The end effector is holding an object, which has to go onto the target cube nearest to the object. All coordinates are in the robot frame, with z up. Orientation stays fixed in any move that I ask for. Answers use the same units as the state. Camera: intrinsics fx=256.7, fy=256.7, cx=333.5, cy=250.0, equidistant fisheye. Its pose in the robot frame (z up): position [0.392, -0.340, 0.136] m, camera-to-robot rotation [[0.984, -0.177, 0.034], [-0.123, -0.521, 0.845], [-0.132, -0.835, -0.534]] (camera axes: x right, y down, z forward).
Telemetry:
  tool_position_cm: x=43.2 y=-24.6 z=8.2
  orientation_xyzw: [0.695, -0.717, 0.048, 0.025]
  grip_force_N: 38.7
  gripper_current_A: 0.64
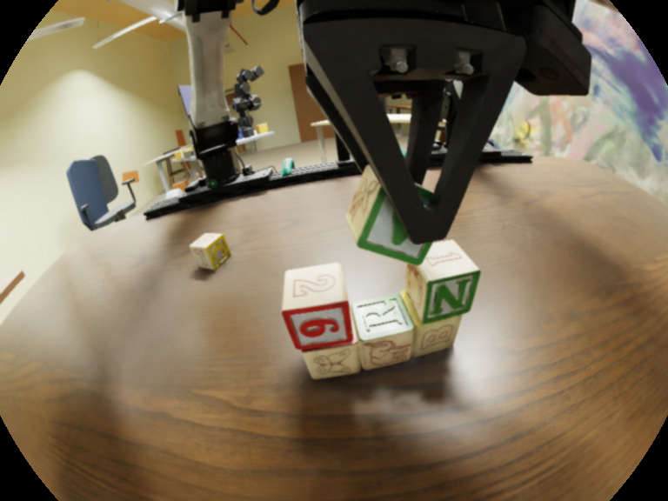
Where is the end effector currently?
x=43.2 y=-24.6 z=8.2
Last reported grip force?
38.7 N
